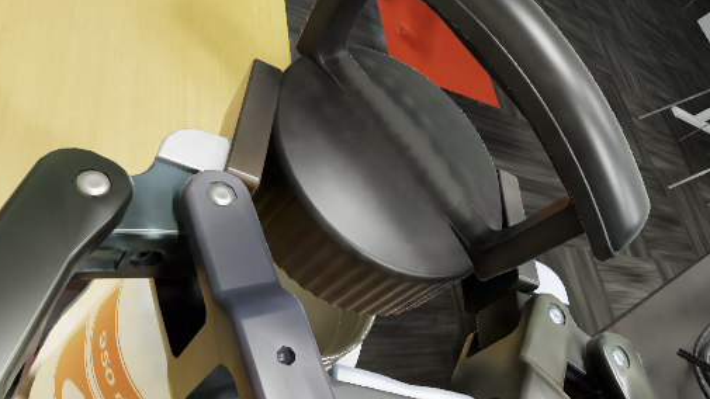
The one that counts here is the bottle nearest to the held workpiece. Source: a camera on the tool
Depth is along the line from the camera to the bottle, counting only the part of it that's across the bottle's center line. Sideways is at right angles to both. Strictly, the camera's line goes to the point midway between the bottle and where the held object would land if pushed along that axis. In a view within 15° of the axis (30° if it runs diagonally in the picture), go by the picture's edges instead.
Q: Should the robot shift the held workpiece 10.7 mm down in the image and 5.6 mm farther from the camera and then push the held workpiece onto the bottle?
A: Not yet. Swing the held workpiece's tail end 4.5 degrees down in the image and 2.4 degrees farther from the camera, pivoting on its leading end. Then make that move, and guide it straight on.
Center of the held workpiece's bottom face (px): x=354, y=194
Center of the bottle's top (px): x=310, y=268
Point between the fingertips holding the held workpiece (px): x=378, y=130
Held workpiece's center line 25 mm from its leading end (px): x=406, y=145
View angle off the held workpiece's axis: 43.8 degrees
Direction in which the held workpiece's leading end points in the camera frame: [-0.54, 0.51, 0.67]
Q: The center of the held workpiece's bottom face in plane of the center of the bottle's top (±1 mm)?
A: No
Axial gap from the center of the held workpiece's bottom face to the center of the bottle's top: 41.7 mm
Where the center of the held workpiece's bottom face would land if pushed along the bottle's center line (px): x=281, y=249
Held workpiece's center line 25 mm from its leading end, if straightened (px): x=413, y=150
